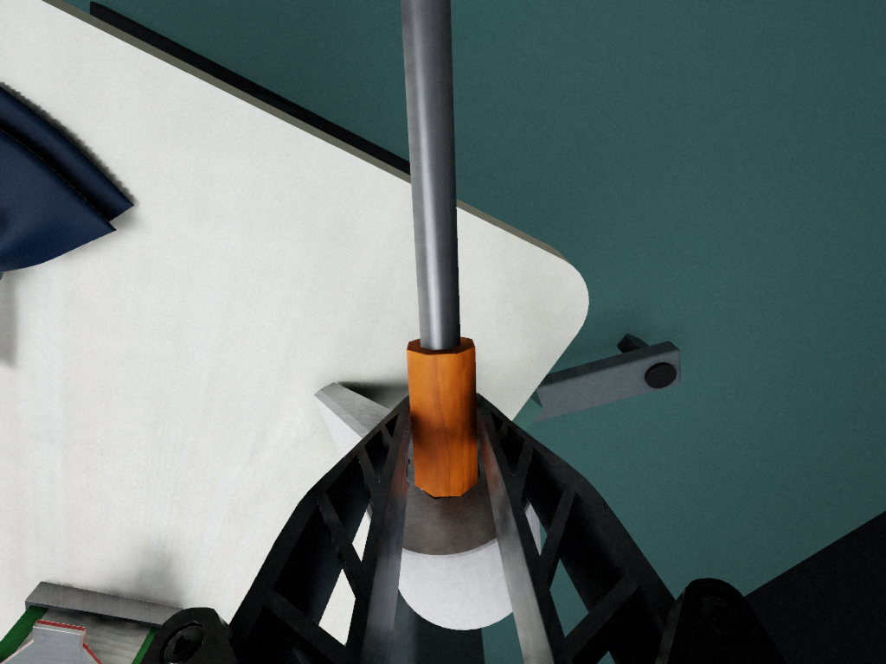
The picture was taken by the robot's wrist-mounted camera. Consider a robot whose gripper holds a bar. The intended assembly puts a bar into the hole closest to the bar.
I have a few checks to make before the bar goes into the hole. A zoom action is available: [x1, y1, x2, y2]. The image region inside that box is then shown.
[200, 220, 590, 610]
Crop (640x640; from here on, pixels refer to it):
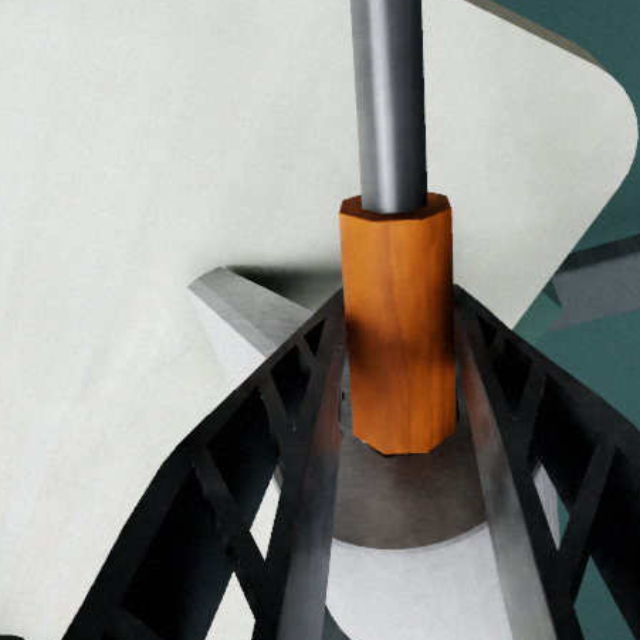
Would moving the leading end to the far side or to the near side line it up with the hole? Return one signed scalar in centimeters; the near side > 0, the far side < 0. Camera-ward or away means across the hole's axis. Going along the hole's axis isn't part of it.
-0.65
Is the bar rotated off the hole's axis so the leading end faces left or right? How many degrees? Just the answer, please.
left, 10°
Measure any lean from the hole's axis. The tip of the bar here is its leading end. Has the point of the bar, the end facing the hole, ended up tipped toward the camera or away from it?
Toward the camera
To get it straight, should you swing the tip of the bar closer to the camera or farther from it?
farther
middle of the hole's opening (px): (405, 408)
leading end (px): (404, 420)
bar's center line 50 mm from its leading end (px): (391, 131)
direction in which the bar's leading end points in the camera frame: [0.04, 0.97, 0.25]
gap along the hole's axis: 0.46 cm
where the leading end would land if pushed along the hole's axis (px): (408, 438)
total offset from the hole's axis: 0.65 cm
